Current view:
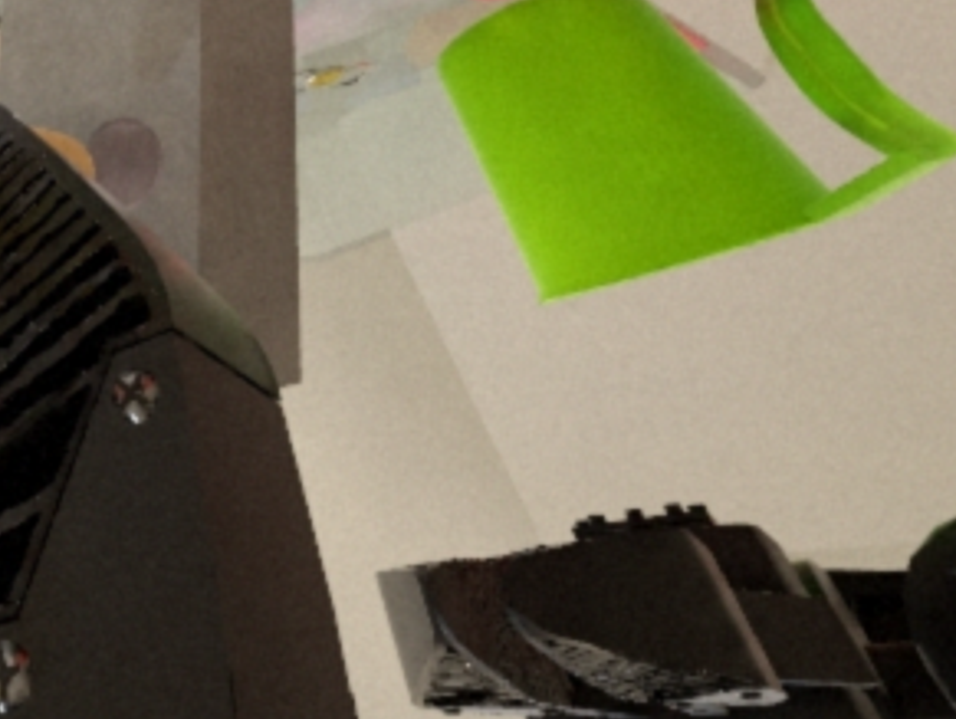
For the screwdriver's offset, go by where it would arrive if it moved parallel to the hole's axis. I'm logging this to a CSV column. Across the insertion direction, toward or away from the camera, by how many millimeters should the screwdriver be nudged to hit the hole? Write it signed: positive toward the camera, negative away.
3

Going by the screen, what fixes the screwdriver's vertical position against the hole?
Bring it higher

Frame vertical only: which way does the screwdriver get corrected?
Toward the top
